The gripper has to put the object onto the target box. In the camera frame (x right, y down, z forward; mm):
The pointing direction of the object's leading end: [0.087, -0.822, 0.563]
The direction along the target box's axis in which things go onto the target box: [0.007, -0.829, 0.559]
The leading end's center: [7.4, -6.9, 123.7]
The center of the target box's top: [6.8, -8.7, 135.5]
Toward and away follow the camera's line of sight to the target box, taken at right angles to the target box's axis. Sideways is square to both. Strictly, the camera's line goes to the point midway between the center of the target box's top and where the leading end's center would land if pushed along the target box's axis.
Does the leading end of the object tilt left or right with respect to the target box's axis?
Right
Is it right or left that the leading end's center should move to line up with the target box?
Left
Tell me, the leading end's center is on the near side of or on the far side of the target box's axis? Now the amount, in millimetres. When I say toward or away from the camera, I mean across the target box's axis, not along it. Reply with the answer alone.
Near side, 8.7 mm
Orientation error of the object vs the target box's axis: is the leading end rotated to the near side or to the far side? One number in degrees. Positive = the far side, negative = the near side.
1
